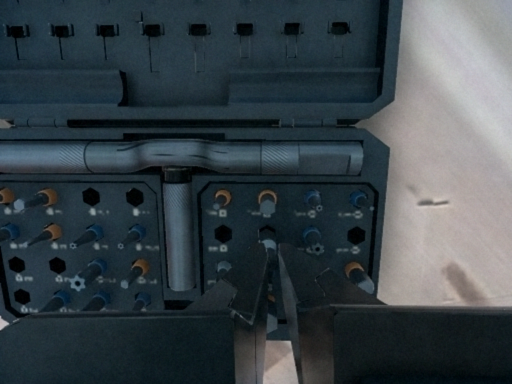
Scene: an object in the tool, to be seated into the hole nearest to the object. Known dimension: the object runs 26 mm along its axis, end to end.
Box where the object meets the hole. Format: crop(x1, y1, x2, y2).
crop(210, 180, 310, 280)
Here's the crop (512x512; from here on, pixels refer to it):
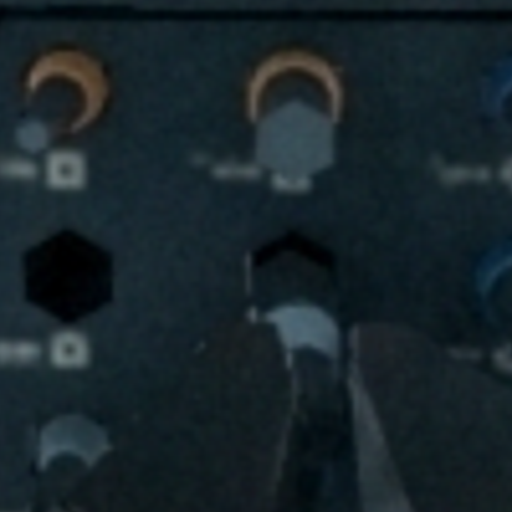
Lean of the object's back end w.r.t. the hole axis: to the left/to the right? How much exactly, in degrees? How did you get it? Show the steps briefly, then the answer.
Leading end at (288, 288)
20 mm back along its center line: (309, 415)
If it were straight, that would be at (288, 392)
The difference has a component of 20.6 px to the right
At about 15.16 px/mm, that's 20.6 / 15.16 = 1.4 mm
Its back end leans asin(1.4 / 20) = 4° that way, so its leading end points to the left
Answer: Right, 4°
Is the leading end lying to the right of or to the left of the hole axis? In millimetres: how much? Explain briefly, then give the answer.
Leading end at (288, 288), hole at (293, 279)
Gap along the axis ≈ 0.6 mm
Pushed straight in, it lands at (288, 286)
Its miss has a component of 4.3 px to the left
Scale that way ≈ 12.61 px/mm
Offset = 4.3 / 12.61 = 0.3 mm
Answer: Left, 0.3 mm
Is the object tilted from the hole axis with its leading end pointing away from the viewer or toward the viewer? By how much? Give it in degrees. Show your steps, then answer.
If it were straight, the object would be seen about 20° from end-on
It's seen about 25° from end-on
Its back end leans 25 - 20 = 5° away from the viewer, so its leading end points toward the viewer
Answer: Toward, 5°
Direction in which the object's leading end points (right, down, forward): [-0.03, -0.27, 0.96]
